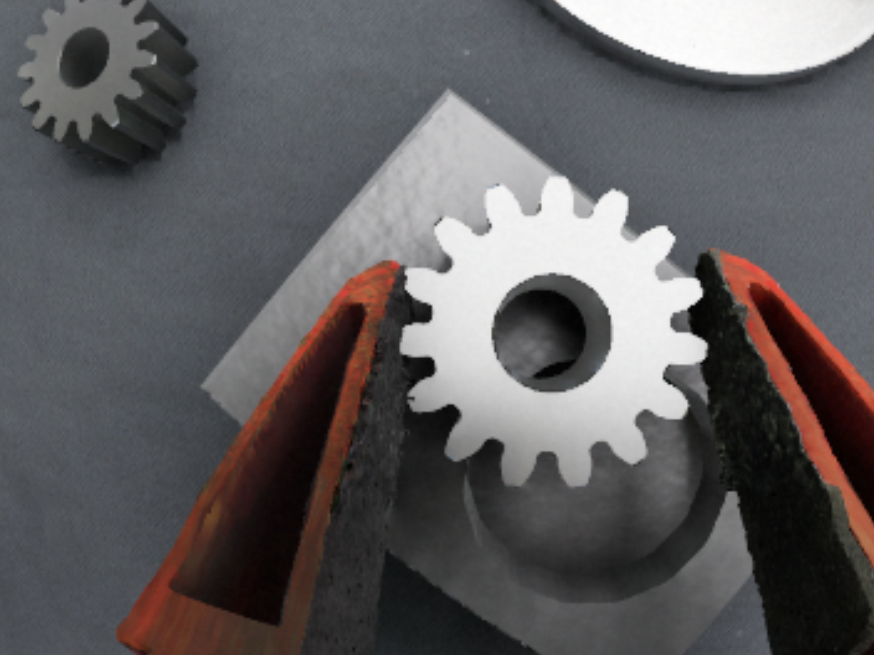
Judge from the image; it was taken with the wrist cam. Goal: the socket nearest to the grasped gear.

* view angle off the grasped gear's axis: 4°
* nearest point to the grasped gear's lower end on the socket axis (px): (601, 487)
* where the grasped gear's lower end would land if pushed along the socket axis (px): (539, 333)
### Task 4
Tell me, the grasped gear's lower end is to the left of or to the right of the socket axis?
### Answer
left
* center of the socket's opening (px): (599, 485)
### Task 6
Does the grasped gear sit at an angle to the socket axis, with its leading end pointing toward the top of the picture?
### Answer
no
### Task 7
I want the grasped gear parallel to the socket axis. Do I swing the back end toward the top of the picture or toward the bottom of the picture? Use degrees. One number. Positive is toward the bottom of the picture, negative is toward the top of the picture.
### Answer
2
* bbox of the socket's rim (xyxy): [465, 354, 727, 603]
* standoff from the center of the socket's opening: 1.8 mm
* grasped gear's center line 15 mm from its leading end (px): (546, 333)
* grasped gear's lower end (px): (540, 333)
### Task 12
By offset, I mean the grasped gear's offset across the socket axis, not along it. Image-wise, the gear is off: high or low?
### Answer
High
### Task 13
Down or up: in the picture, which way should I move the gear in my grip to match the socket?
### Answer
down
